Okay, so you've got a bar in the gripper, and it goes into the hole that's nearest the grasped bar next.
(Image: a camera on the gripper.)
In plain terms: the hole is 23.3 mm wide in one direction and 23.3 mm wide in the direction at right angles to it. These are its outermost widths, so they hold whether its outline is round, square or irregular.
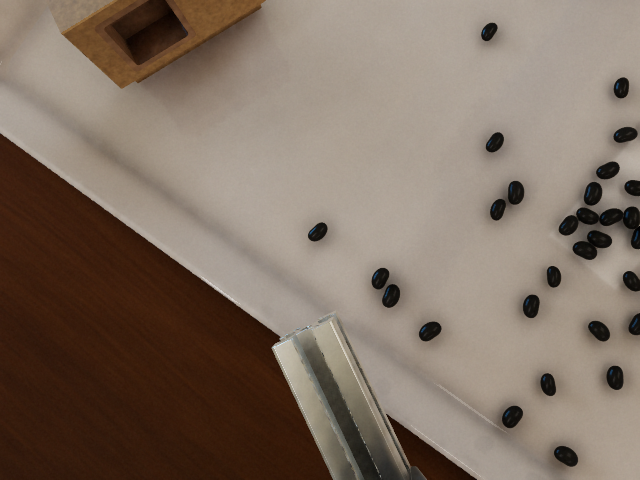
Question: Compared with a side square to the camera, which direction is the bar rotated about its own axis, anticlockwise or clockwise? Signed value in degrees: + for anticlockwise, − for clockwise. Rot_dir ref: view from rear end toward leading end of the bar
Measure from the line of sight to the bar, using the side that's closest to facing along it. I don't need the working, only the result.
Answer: 11
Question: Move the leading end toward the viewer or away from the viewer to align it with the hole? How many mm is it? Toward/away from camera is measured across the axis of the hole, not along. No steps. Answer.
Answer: 7.7 mm toward
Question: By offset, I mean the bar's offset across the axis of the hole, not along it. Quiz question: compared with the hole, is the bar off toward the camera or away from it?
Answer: Away from it
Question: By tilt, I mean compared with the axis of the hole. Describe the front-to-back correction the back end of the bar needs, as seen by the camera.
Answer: Leaning toward the camera
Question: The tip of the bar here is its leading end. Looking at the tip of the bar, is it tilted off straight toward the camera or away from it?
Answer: Toward
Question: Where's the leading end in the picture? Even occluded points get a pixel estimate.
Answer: (305, 328)
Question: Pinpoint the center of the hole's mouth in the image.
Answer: (148, 31)
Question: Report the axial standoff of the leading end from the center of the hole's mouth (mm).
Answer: 120.4
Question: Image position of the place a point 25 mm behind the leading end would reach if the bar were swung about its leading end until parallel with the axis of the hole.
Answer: (344, 402)
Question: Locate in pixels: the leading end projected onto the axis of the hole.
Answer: (303, 324)
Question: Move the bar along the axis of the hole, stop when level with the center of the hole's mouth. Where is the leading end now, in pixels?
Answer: (156, 45)
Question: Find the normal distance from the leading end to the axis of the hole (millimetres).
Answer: 7.7
